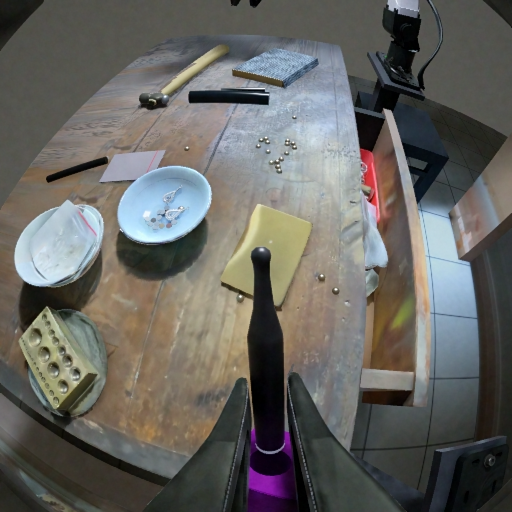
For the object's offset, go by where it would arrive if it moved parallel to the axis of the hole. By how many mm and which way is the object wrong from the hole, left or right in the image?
0.7 mm left

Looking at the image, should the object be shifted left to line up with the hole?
No

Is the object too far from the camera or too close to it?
Too far from the camera, by 5.9 mm.

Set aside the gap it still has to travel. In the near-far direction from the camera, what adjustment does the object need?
Move it nearer the camera.

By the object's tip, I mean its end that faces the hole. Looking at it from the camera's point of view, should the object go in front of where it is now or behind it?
front

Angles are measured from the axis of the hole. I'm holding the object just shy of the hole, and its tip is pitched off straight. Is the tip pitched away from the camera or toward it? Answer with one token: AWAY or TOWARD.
AWAY

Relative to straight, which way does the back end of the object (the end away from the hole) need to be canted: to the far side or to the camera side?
Far side

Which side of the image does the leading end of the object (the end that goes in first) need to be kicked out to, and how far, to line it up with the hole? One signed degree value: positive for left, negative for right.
5°

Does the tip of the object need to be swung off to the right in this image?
No.
